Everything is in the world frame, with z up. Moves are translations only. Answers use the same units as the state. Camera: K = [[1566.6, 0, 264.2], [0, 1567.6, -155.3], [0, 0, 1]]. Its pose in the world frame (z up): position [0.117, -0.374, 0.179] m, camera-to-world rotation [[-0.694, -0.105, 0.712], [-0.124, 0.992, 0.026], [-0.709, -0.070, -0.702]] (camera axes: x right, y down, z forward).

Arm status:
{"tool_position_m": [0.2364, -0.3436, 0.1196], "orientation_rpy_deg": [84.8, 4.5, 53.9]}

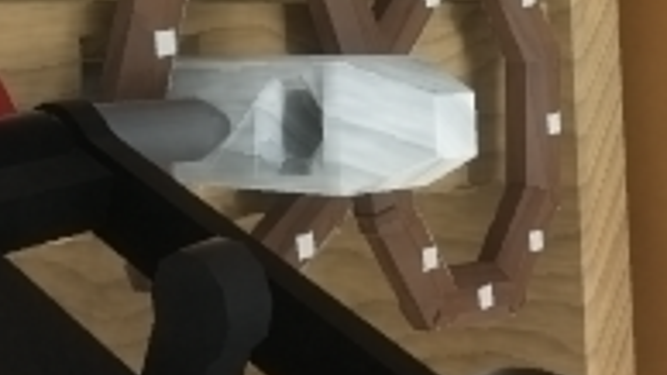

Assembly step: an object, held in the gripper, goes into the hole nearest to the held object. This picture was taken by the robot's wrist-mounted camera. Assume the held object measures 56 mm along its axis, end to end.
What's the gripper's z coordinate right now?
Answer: 0.1196
